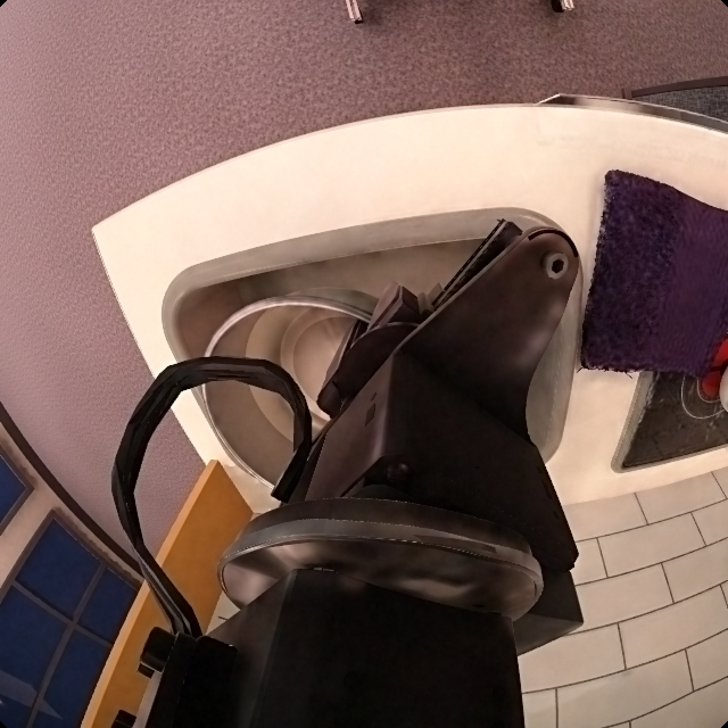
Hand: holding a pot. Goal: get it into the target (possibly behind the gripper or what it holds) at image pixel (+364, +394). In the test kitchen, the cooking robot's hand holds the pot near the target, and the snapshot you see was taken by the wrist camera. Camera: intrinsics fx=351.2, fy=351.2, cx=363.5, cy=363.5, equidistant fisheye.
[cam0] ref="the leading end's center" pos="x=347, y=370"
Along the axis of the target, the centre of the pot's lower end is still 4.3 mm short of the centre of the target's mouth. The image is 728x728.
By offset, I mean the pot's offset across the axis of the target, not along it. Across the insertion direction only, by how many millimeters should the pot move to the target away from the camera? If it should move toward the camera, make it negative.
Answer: +16 mm

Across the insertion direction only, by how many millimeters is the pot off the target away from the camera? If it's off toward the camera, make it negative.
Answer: -16 mm

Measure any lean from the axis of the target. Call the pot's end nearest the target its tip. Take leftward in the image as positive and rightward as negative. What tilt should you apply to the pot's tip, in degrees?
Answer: 5°

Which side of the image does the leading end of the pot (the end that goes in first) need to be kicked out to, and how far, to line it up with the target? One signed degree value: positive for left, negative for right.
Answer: 5°

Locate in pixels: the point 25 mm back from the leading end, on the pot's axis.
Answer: x=333, y=397

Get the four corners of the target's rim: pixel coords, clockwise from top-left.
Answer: x=156, y=296, x=567, y=229, x=542, y=472, x=250, y=481

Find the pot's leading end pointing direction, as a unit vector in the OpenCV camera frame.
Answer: [0.22, -0.49, 0.84]

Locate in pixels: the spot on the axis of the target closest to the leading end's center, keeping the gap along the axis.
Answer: x=362, y=399

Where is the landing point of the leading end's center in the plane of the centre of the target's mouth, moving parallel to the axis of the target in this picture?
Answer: x=349, y=366

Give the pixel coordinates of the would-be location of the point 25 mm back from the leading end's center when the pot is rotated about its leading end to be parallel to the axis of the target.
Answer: x=338, y=399

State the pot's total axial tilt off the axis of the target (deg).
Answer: 5
